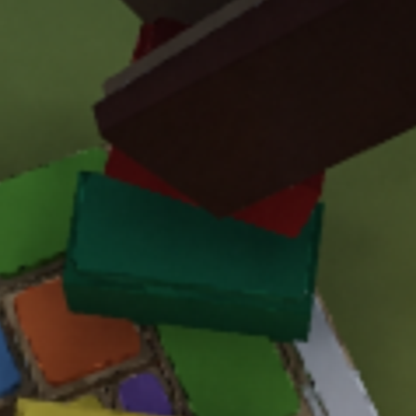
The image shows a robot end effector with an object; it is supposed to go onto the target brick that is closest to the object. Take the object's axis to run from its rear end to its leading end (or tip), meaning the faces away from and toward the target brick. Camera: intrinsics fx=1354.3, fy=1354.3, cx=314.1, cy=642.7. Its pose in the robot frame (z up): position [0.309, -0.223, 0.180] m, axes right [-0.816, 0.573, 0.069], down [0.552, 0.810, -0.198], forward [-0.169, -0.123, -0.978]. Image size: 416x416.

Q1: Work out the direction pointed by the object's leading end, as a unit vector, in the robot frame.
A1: [0.26, -0.07, -0.96]
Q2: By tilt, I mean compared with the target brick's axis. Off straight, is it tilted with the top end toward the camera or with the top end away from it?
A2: Top away
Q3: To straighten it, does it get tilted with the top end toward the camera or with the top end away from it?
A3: Top toward
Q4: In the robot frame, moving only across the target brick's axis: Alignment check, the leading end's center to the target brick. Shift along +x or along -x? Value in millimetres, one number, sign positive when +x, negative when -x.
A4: 4.9
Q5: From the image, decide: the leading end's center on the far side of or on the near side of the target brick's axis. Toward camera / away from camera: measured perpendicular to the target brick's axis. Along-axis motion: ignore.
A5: far side
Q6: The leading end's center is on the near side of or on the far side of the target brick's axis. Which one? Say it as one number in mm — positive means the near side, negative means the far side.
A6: -5.2
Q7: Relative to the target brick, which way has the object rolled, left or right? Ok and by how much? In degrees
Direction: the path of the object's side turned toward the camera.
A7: left, 4.0 degrees
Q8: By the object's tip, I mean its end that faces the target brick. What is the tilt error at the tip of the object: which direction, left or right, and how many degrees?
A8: Left, 14.6°
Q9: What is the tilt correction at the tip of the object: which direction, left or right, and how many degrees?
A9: Right, 14.6°
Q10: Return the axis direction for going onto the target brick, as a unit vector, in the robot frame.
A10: [0.00, 0.00, -1.00]
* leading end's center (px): (212, 153)
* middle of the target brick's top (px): (194, 234)
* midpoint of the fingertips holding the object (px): (140, 62)
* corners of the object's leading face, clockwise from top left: (128, 67), (315, 133), (296, 239), (102, 175)
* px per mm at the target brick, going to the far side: 7.3
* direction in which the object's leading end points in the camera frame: [-0.32, 0.28, 0.91]
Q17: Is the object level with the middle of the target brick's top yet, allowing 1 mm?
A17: no
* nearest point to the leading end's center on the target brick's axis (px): (192, 193)
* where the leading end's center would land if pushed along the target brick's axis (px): (213, 196)
